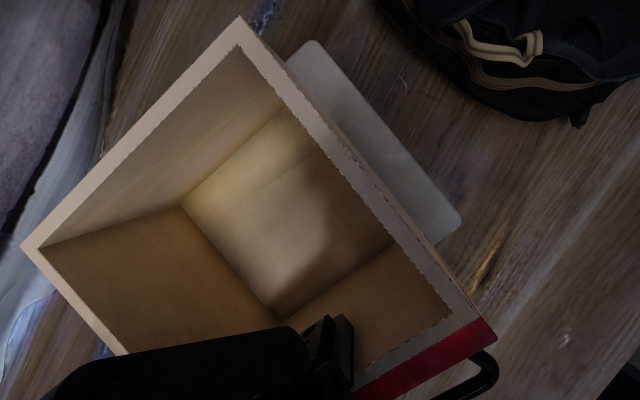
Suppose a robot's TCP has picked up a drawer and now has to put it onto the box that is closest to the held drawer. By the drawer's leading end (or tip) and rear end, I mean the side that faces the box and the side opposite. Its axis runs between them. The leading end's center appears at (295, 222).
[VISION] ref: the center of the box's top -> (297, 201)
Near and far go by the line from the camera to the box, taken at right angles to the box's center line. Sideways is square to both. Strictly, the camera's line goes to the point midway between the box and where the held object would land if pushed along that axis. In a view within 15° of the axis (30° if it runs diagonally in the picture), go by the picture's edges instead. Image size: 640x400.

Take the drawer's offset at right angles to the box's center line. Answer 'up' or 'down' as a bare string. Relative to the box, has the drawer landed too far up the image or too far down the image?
down

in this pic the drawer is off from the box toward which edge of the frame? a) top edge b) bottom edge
b

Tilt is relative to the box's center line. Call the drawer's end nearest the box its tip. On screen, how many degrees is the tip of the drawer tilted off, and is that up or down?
6°, up

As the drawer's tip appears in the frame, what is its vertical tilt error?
Tip tilted up

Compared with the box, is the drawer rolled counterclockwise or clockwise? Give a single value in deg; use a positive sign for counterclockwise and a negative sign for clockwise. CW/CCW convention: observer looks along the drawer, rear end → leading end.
-1

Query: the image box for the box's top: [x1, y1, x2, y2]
[153, 34, 467, 353]

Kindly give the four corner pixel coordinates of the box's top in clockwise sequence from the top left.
(153, 184), (312, 34), (467, 222), (283, 353)

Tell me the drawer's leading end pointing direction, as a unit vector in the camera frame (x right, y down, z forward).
[0.14, -0.18, 0.97]

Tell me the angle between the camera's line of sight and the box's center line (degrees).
15

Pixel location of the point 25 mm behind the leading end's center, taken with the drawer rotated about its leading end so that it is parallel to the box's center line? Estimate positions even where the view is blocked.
(283, 229)

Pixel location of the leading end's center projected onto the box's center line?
(292, 203)
